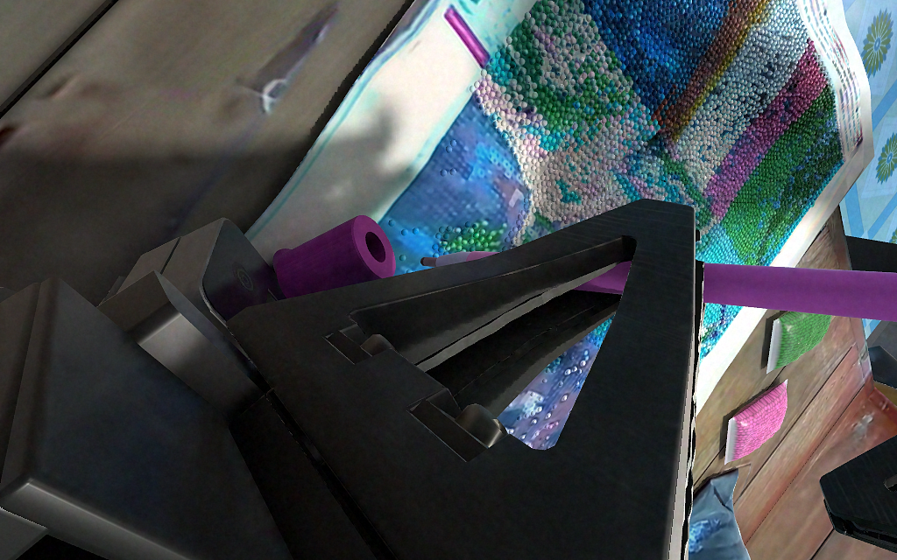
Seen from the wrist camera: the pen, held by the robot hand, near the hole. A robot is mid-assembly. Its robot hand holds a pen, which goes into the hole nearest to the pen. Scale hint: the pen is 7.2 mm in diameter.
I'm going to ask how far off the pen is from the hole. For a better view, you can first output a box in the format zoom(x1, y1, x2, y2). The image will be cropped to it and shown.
zoom(340, 200, 480, 340)
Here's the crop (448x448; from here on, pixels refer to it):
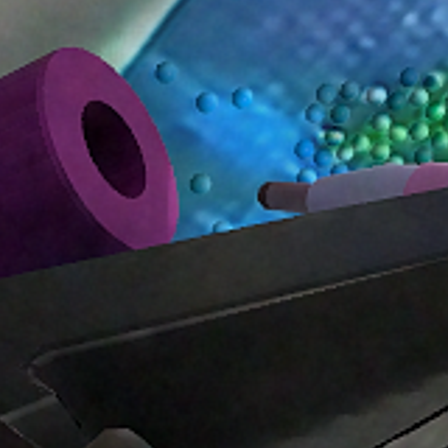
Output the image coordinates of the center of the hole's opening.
(114, 149)
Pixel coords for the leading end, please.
(265, 195)
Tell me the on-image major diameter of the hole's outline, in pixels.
107 px
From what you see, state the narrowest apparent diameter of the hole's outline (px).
49 px
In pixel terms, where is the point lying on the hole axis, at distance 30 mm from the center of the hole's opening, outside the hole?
(408, 10)
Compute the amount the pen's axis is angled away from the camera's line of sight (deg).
50°
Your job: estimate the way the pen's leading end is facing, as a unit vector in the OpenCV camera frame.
[-0.80, -0.08, 0.59]
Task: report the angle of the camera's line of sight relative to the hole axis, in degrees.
63°
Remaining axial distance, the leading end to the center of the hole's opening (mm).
12.7 mm
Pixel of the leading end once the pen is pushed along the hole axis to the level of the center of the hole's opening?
(144, 248)
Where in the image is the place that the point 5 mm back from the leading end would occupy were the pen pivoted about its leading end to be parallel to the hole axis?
(315, 173)
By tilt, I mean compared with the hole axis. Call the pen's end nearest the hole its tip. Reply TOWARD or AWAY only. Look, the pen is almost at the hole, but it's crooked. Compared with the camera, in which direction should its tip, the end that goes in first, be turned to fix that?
TOWARD
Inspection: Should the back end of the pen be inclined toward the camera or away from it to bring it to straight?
The back end should be inclined 22° away from the camera.
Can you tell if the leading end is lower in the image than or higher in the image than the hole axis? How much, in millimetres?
Lower, 9.1 mm
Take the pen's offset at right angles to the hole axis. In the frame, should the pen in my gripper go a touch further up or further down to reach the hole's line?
up
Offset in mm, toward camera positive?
3.1 mm
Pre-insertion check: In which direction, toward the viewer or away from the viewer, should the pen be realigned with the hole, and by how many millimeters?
Away from the viewer, 3.1 mm
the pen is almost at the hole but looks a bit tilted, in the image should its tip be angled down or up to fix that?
its tip should be angled down.
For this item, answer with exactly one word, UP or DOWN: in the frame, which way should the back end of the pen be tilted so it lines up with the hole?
UP
